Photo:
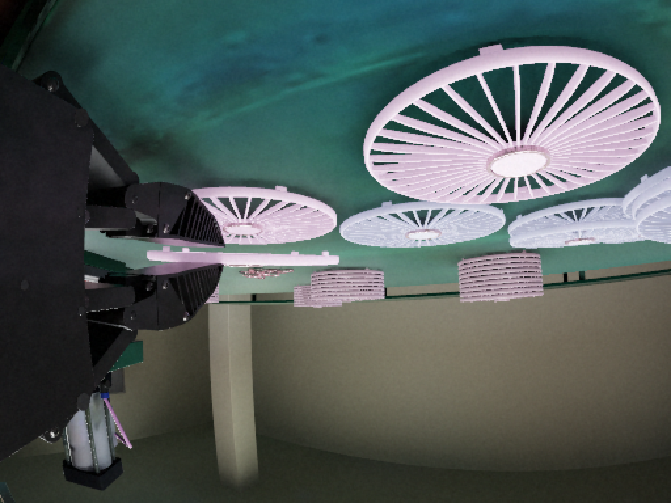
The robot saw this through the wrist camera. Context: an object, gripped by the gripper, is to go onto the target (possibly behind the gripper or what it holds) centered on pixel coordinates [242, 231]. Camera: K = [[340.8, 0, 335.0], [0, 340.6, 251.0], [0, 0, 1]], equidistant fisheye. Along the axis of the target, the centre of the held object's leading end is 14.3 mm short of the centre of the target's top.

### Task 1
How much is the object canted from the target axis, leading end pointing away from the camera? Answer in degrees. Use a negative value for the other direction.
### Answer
-10
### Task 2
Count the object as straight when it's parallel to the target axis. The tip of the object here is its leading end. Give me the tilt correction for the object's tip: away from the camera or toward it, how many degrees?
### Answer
Away from the camera, 10°
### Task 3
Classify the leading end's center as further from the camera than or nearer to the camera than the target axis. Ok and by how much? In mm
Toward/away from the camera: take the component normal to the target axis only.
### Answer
Can't tell exactly from this view: probably between 14.0 mm nearer and 5.0 mm further. I'd look again from closer, or from another side.
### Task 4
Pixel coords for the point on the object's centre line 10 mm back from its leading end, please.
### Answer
(242, 263)
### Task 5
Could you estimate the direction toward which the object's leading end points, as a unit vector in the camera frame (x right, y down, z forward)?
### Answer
[0.03, -1.00, 0.01]
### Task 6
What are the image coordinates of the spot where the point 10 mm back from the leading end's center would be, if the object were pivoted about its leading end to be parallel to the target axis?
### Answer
(242, 262)
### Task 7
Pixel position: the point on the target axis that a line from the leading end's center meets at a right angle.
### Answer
(242, 250)
